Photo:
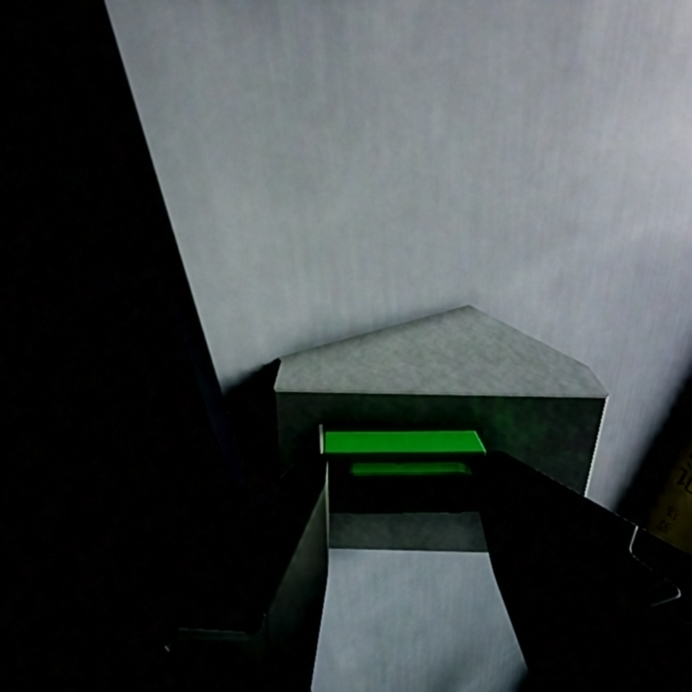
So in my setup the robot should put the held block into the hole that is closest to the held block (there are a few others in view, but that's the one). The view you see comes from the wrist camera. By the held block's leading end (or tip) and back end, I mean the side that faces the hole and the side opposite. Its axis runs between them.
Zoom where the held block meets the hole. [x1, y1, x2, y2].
[260, 270, 590, 600]
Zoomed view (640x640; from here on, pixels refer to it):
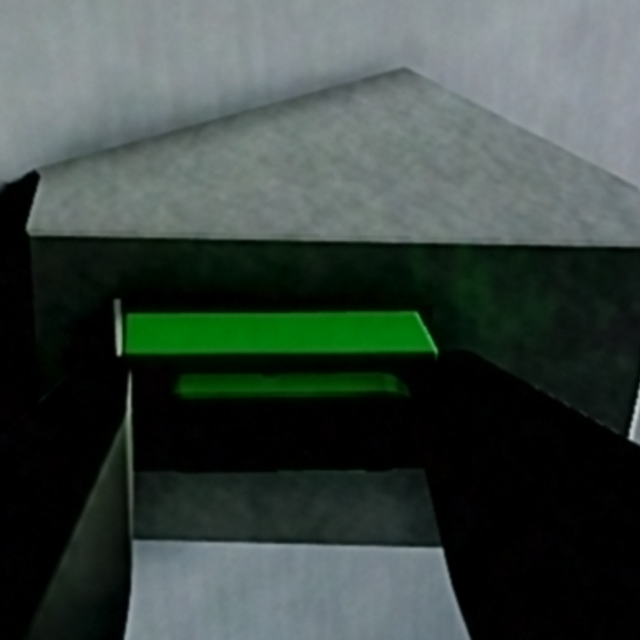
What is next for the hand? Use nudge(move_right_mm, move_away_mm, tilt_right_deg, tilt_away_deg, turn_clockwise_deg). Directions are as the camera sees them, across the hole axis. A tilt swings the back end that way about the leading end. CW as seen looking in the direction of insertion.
nudge(0.0, 5.4, -3, 6, 1)
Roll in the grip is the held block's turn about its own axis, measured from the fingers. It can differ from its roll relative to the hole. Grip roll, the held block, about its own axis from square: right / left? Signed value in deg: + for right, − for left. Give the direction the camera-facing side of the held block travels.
+1
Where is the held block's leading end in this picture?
(271, 367)
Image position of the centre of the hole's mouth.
(271, 370)
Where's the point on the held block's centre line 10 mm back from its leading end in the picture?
(282, 423)
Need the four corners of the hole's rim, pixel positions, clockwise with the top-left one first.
(113, 298), (437, 305), (420, 439), (116, 431)
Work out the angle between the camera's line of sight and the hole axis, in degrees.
37°
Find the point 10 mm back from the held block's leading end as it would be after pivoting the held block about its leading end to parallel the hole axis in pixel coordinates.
(277, 433)
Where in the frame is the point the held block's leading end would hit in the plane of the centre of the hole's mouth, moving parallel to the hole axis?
(268, 329)
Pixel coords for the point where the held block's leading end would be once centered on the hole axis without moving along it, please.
(274, 410)
